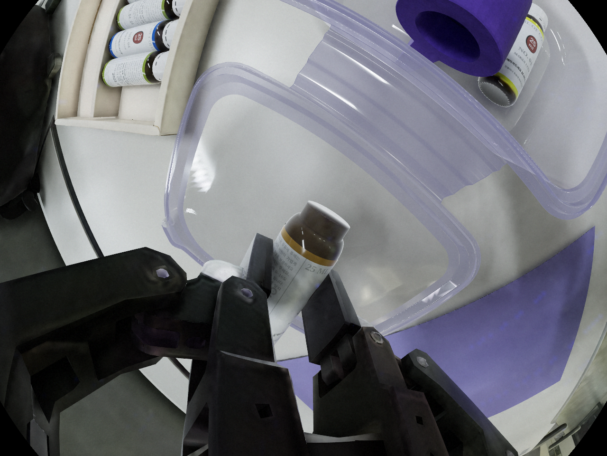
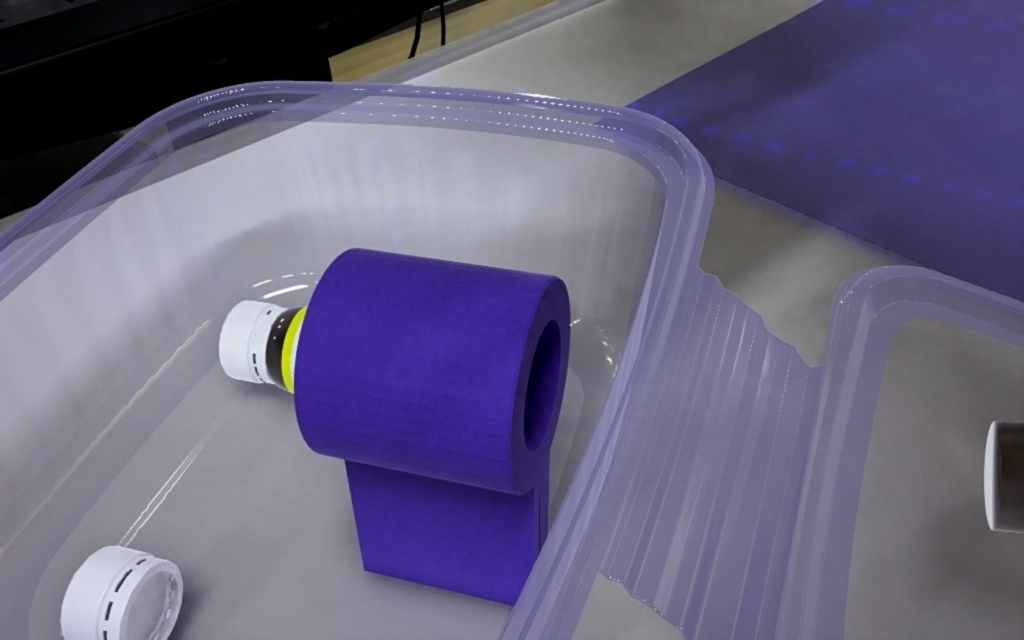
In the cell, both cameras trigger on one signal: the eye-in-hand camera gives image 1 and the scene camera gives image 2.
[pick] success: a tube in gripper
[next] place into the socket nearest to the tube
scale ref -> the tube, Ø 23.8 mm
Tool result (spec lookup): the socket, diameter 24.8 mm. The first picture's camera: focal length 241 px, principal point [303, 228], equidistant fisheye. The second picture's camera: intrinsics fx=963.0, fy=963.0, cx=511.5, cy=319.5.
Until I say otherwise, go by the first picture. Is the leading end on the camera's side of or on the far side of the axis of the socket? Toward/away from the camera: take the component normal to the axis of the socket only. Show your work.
The first picture: leading end at [329, 214], socket at [447, 37]
The second picture: leading end at [993, 475], socket at [543, 385]
Let g be the gap along the axis, d the offset away from the first picture's camera, and s the offset to the right in the first picture
s ≈ 0.3 mm
In the first picture it looks 66.7 mm out along the axis: 0.84 g + 0.54 d = 66.7
In the second picture it looks 1.8 mm across the axis (down is positive): 0.65 d - 0.76 s = 1.8
Solving: g = 77.4 mm, d = 3.1 mm
=> far side
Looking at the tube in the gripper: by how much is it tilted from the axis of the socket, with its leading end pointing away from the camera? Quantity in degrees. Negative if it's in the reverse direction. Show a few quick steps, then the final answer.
Leading end at [329, 214]
30 mm back along its center line: [288, 276]
If it were straight, that would be at [288, 271]
The difference has a component of 4.6 px towards the camera
At about 1.4 px/mm, that's 4.6 / 1.4 = 3.3 mm
Its tail end leans asin(3.3 / 30) = 6° that way, so its leading end points away from the camera
=> 6
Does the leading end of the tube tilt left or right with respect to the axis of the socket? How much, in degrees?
left, 3°
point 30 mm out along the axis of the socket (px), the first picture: [405, 100]
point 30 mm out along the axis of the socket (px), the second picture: [707, 414]
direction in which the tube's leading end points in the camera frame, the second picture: [-0.95, -0.04, 0.30]
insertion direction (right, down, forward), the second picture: [-0.95, -0.15, 0.26]
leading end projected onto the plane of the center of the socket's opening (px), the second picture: [544, 396]
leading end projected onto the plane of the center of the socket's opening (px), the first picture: [445, 41]
